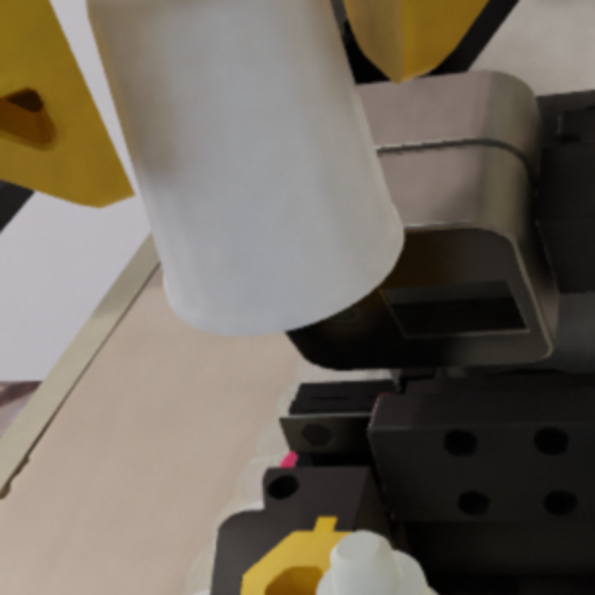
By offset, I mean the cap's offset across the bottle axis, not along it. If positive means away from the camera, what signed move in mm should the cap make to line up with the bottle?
-9.0 mm

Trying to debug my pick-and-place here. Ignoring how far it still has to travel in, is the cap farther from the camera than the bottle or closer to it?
Farther

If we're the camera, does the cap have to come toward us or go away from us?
toward us
